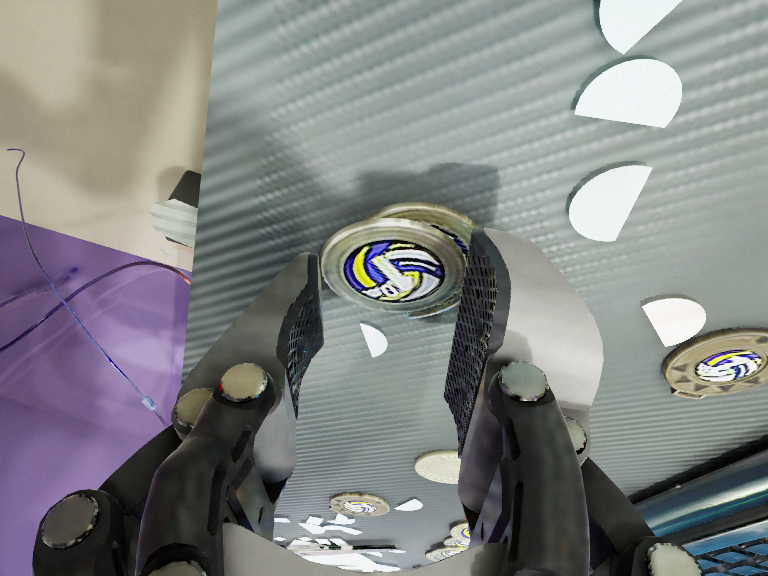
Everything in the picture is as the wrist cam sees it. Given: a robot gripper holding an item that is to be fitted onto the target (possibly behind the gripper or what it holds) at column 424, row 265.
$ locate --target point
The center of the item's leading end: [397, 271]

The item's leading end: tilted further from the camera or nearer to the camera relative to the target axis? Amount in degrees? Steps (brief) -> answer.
If it were straight, the item would be seen about 46° from end-on
It's seen about 52° from end-on
Its back end leans 52 - 46 = 6° further from the camera, so its leading end points nearer to the camera
So: 6° nearer
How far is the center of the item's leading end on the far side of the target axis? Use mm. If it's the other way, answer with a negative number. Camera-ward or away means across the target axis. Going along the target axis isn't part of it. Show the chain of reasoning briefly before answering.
Leading end at [397, 271], target at [424, 265]
Gap along the axis ≈ 4.1 mm
Pushed straight on, it lands at [398, 261]
Its miss has a component of 1.9 px nearer to the camera
Scale that way ≈ 2.52 px/mm
Offset = 1.9 / 2.52 = 0.8 mm
So: -0.8
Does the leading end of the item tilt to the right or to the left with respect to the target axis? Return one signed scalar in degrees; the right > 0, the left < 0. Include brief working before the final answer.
Leading end at [397, 271]
10 mm back along its center line: [395, 301]
If it were straight, that would be at [394, 299]
The difference has a component of 0.9 px to the right
At about 3.81 px/mm, that's 0.9 / 3.81 = 0.2 mm
Its back end leans asin(0.2 / 10) = 1° that way, so its leading end points to the left
So: -1
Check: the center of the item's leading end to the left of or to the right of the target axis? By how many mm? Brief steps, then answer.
Leading end at [397, 271], target at [424, 265]
Gap along the axis ≈ 4.1 mm
Pushed straight on, it lands at [398, 261]
Its miss has a component of 26.2 px to the left
Scale that way ≈ 3.56 px/mm
Offset = 26.2 / 3.56 = 7.4 mm
So: 7.4 mm left
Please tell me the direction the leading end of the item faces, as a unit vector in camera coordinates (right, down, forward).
[0.06, -0.81, 0.58]
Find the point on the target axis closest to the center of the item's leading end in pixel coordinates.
[423, 275]
